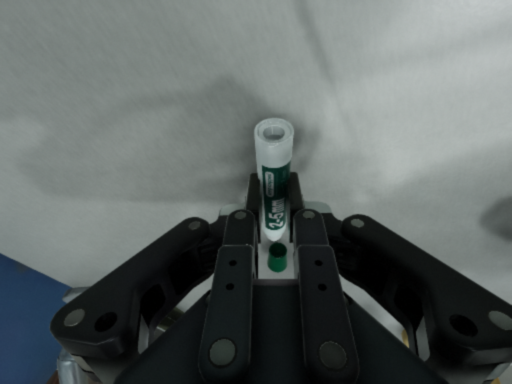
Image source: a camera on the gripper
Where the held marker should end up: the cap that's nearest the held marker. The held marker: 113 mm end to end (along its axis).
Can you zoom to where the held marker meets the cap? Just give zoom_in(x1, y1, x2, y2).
zoom_in(220, 190, 320, 290)
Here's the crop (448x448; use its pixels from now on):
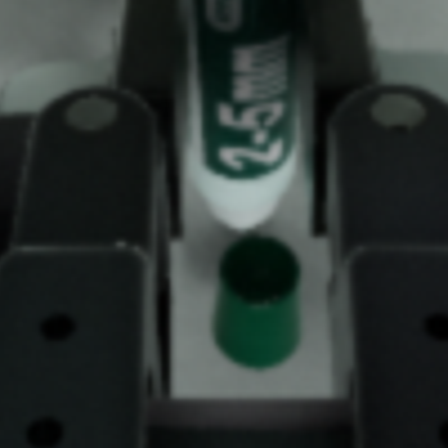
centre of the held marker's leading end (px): (246, 221)
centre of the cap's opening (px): (259, 269)
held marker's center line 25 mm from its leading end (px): (246, 153)
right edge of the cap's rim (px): (295, 271)
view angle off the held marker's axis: 26 degrees
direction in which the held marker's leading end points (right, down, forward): [0.06, 0.59, 0.81]
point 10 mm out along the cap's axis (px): (260, 242)
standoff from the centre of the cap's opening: 17 mm
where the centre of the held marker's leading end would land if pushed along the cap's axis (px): (245, 269)
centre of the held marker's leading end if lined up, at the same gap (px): (261, 221)
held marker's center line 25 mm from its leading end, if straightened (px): (248, 140)

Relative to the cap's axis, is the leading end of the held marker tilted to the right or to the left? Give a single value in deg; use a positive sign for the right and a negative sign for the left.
0

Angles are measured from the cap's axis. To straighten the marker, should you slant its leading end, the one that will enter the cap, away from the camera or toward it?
toward

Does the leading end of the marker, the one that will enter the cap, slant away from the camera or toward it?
away
